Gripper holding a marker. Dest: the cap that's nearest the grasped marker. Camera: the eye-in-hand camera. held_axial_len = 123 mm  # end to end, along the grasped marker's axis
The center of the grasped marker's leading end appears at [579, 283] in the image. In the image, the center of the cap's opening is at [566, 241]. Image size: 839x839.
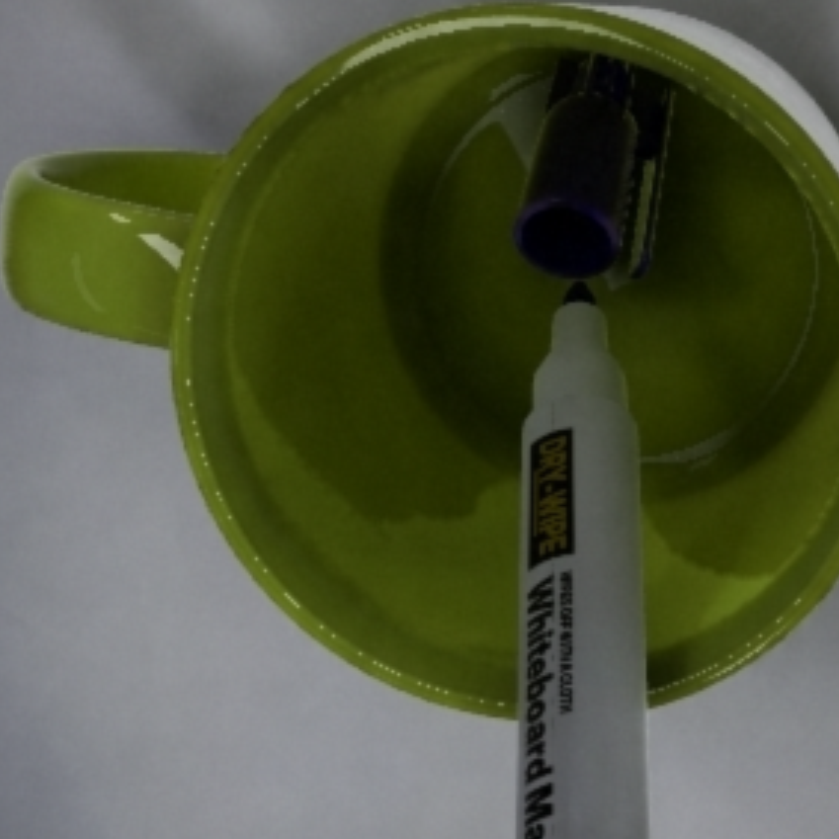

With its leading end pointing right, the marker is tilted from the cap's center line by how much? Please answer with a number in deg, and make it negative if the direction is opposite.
-8.8
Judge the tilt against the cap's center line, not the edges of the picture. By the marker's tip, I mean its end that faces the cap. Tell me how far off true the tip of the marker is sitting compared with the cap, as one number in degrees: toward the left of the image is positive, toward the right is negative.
8.8°
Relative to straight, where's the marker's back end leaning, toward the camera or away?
It's leaning toward the camera.
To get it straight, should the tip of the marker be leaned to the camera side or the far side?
Lean it 3.9° to the camera side.
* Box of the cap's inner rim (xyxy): [520, 207, 611, 274]
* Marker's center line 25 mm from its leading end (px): [580, 414]
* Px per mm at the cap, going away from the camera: 5.0
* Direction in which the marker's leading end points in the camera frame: [-0.07, -0.77, 0.64]
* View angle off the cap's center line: 45.0°
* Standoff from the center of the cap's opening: 0.79 cm
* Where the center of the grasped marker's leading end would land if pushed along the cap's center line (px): [587, 244]
